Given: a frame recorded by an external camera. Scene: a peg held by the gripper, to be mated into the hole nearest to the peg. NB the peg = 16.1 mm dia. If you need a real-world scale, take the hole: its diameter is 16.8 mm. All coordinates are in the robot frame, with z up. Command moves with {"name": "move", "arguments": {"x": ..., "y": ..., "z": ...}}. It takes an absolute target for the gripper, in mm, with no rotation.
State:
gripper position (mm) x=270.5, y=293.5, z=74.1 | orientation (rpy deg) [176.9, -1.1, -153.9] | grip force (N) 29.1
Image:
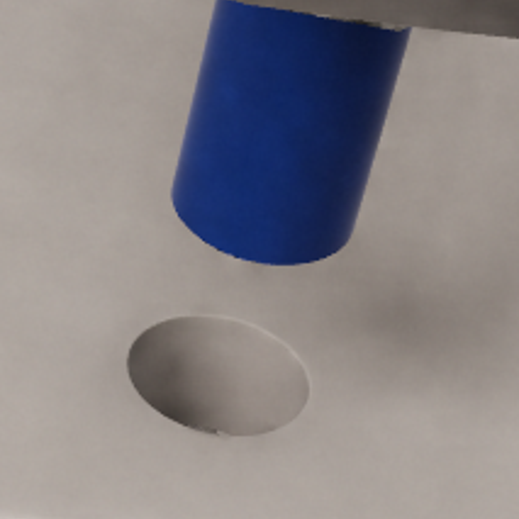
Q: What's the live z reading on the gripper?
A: 74.1 mm
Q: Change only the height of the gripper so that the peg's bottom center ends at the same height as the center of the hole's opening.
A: {"name": "move", "arguments": {"x": 270.5, "y": 293.5, "z": 53.1}}
